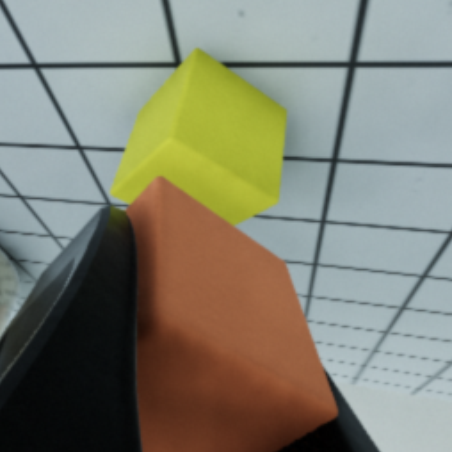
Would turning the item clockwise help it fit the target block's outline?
No.
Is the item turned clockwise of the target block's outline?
Yes.
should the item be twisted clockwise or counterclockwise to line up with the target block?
counterclockwise
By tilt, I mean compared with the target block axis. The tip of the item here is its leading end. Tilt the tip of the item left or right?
Right
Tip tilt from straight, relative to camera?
25° away from the camera.
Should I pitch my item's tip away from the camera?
No.
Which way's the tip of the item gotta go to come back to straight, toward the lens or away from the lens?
Toward
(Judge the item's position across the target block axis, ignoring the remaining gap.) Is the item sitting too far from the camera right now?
No
